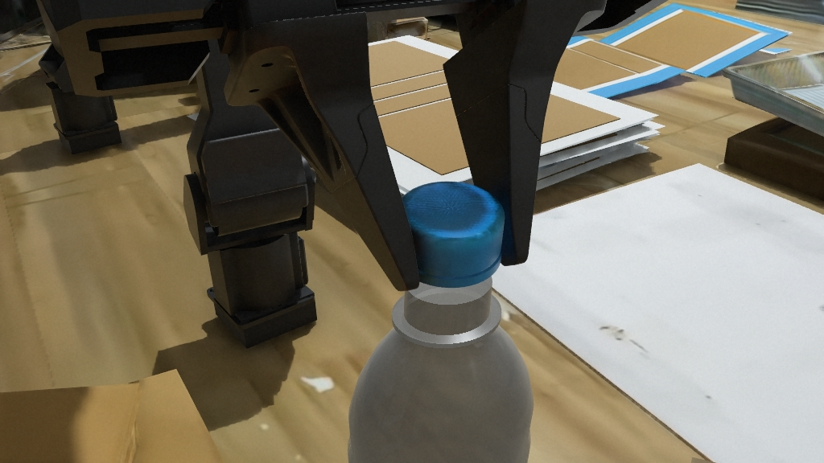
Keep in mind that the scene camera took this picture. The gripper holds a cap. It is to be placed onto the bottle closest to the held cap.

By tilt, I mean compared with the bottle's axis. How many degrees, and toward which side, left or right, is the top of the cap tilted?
4 degrees, right
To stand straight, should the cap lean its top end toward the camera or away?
away
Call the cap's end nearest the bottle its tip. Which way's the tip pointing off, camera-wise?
Away from the camera.
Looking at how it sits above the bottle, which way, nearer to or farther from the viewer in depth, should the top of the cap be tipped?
Away from the viewer
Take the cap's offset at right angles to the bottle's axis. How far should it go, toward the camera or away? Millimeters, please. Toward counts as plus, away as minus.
+2.4 mm
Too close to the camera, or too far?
Too far.
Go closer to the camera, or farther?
Closer.
